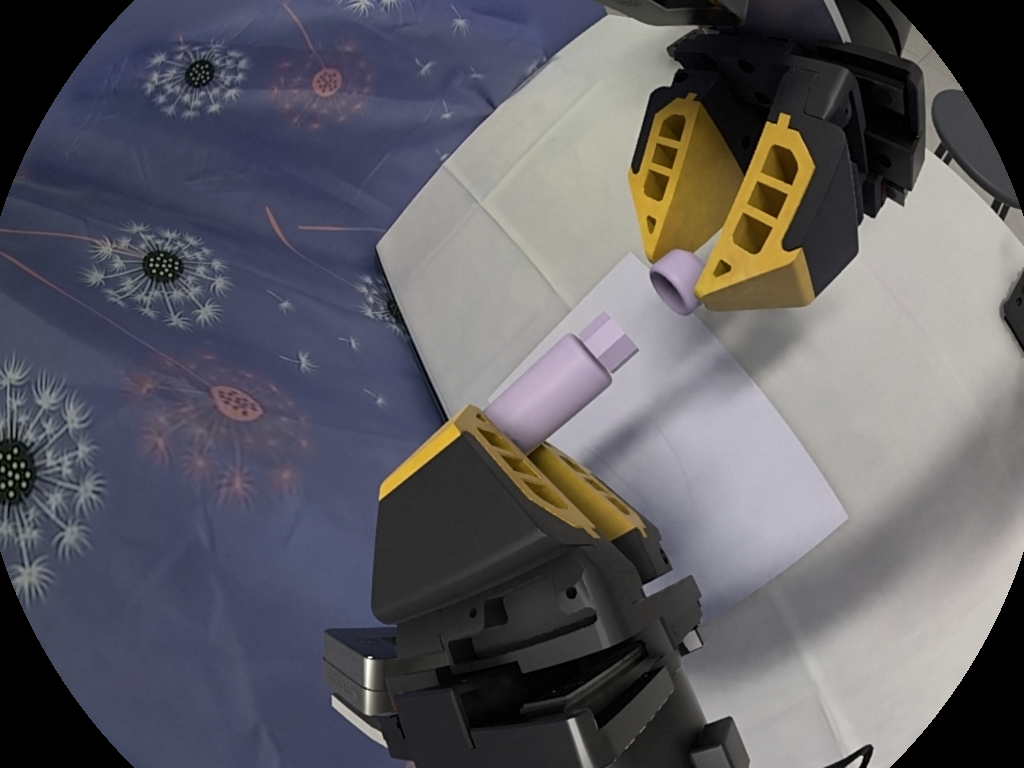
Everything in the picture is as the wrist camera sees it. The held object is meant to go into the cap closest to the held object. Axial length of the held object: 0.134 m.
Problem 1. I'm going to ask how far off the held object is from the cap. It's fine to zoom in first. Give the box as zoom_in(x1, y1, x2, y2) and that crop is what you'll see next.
zoom_in(450, 150, 810, 510)
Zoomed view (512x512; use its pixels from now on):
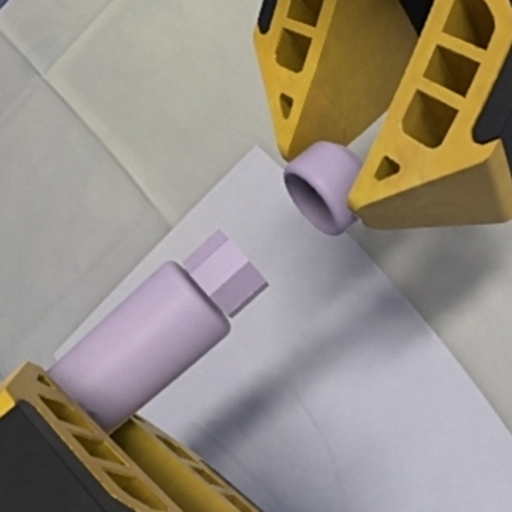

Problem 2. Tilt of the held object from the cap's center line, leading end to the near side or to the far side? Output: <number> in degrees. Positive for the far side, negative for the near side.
-10

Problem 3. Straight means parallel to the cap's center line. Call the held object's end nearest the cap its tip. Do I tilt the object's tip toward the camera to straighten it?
No.

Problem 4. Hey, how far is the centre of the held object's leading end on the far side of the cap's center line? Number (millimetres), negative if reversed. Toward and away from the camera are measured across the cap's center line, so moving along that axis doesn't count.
-9.0

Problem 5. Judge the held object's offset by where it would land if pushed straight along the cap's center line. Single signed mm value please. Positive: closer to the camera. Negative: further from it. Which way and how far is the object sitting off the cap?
9.0

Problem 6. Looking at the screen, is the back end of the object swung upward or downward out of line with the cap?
downward

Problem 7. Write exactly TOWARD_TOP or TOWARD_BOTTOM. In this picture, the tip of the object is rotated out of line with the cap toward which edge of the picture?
TOWARD_TOP
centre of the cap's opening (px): (309, 203)
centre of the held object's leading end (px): (244, 256)
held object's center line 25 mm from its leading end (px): (162, 330)
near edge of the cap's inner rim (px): (320, 195)
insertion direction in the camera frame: [0.78, -0.62, -0.13]
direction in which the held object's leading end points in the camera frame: [0.70, -0.65, -0.29]
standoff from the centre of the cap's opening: 23.3 mm
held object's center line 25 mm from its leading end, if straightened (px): (156, 326)
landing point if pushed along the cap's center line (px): (320, 195)
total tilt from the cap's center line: 10 deg
